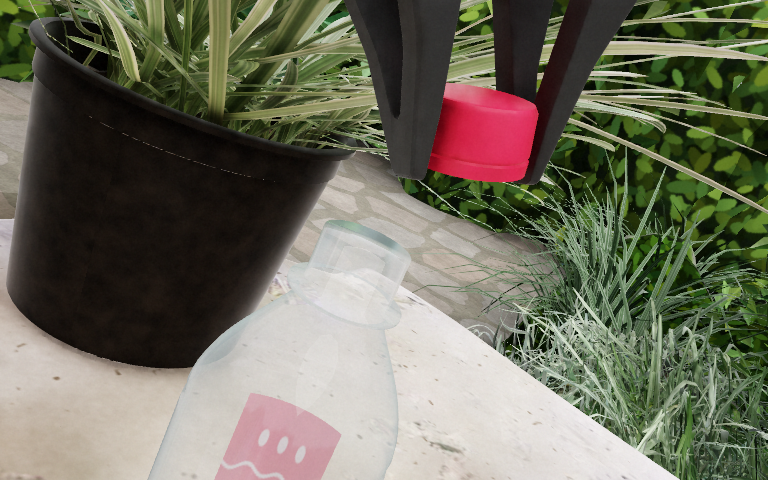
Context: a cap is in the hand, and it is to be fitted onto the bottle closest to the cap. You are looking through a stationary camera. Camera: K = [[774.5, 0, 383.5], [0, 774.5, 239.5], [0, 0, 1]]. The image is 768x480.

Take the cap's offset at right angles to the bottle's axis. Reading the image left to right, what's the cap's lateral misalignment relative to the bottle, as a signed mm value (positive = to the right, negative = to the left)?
+15 mm
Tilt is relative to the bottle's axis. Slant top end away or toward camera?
away
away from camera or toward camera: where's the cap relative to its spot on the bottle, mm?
away from camera, 7 mm
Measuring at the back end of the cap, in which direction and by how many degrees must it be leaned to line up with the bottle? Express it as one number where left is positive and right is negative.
-13°
